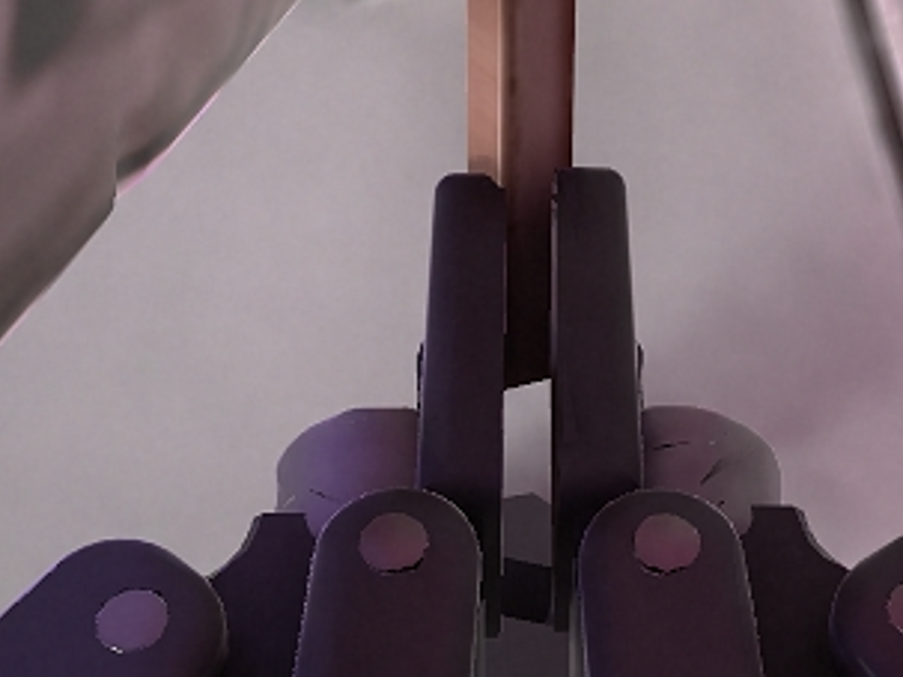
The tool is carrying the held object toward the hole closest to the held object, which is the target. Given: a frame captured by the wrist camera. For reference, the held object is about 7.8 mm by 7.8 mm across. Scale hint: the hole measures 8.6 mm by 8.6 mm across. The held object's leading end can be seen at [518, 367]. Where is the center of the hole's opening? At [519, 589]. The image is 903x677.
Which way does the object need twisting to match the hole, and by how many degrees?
Clockwise, 31°
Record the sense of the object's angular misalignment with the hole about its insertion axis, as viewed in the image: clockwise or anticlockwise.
anticlockwise
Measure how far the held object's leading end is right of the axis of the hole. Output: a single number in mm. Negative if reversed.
-6.2
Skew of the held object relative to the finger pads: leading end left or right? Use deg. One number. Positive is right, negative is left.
0
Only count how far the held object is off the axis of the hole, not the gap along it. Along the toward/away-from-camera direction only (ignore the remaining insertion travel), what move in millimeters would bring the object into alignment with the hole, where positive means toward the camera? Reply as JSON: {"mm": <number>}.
{"mm": -3.6}
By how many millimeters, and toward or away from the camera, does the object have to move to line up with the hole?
3.6 mm away from the camera.
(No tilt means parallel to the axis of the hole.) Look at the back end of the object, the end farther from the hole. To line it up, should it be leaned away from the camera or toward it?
Toward it
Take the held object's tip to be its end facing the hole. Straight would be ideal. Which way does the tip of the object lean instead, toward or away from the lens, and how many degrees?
Toward the lens, 8°
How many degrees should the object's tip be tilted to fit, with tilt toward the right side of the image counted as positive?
-13°
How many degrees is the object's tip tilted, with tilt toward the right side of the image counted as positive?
13°
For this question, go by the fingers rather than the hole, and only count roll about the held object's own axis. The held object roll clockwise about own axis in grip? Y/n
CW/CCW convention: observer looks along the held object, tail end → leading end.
no
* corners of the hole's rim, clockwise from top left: [485, 553], [560, 569], [554, 626], [476, 610]
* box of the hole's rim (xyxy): [476, 553, 560, 626]
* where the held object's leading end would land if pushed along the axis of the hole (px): [458, 598]
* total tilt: 15 degrees
